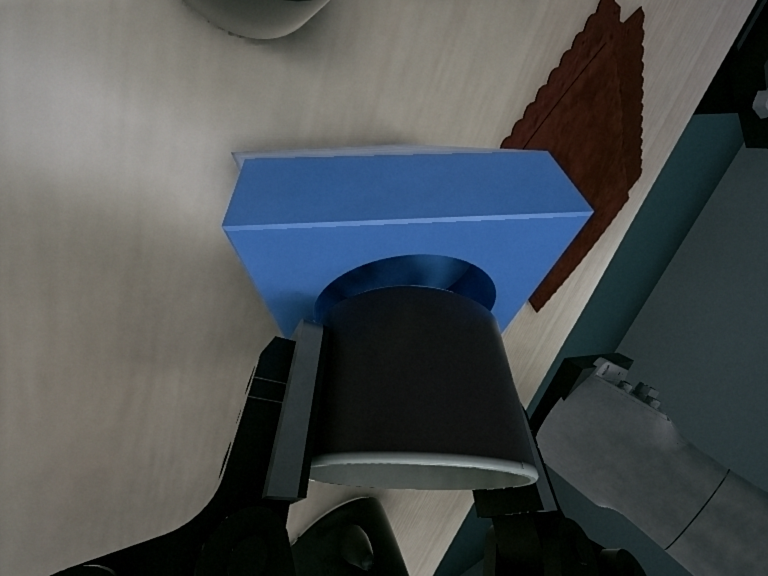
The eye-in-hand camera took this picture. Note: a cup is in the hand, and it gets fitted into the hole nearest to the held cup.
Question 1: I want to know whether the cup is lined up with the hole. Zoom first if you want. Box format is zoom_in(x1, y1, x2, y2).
zoom_in(260, 150, 610, 500)
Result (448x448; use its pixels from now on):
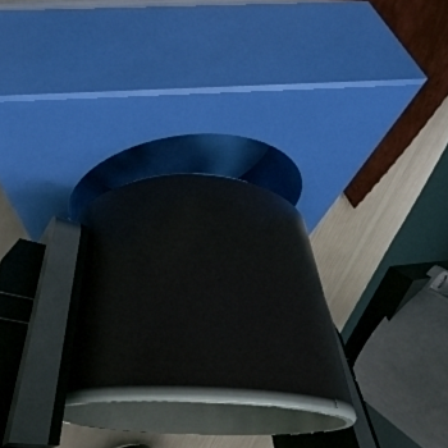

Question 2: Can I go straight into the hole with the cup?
No. Swing the cup's rear end 6.5° right and 2.7° away from the camera, pivoting on its leading end. Then slide it straight in.

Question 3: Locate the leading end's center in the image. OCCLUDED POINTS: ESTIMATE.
(187, 236)

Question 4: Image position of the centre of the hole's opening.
(185, 211)

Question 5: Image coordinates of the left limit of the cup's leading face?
(83, 239)

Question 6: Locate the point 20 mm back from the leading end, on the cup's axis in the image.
(188, 315)

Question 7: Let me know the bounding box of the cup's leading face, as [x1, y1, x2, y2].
[79, 168, 298, 279]

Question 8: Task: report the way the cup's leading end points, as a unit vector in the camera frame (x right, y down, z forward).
[0.03, -0.79, 0.61]

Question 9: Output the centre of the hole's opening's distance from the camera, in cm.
10.2 cm

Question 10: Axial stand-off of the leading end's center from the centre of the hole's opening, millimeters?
7.3 mm

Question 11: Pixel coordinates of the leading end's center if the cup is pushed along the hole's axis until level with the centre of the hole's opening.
(183, 212)
